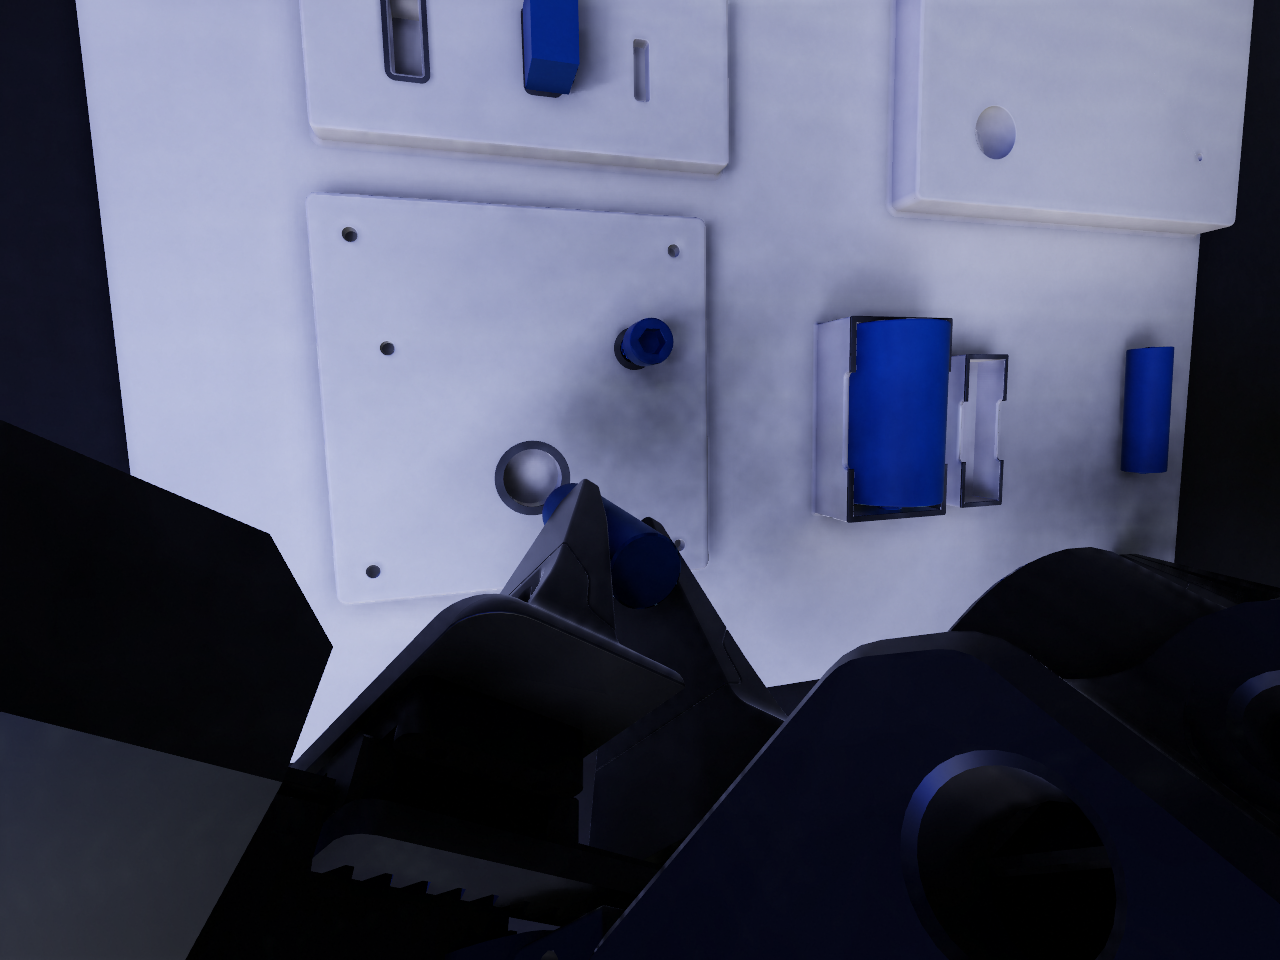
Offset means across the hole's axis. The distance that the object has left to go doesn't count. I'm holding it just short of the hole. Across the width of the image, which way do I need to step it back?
To the left.
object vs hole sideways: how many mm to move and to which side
8 mm, left
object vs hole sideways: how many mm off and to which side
8 mm, right
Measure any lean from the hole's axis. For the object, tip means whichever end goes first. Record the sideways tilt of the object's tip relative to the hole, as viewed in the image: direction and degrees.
Left, 8°
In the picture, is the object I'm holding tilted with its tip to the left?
Yes
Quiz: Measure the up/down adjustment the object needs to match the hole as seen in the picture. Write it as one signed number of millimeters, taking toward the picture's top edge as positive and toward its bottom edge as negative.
+7 mm
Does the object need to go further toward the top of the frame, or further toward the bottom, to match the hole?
Further toward the top
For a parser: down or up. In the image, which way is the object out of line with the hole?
down
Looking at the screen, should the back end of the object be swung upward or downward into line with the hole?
upward
